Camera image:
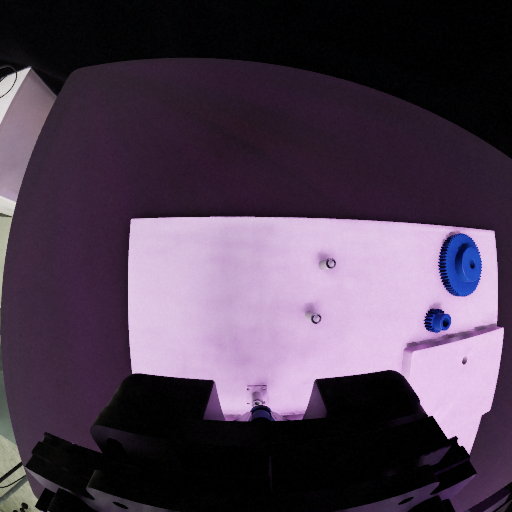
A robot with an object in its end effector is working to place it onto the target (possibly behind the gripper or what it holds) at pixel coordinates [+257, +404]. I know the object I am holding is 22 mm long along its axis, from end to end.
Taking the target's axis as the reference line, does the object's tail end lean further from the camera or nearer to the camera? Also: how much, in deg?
1.8° further
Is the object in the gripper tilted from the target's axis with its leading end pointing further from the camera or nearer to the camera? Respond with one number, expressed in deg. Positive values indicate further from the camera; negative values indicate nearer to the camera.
-1.8
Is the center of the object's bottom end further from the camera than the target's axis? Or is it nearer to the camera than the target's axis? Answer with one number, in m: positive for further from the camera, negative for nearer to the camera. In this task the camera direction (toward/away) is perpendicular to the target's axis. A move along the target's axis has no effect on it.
-0.0064
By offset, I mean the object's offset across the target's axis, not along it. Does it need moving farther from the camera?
Yes.
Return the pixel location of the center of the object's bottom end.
(260, 413)
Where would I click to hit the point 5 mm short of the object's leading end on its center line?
(260, 417)
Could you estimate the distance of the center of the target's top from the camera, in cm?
19.8 cm
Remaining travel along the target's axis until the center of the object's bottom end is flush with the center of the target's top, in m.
0.0264 m
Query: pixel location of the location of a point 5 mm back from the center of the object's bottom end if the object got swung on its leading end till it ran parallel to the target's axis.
(261, 417)
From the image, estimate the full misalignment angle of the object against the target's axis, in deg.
4.2
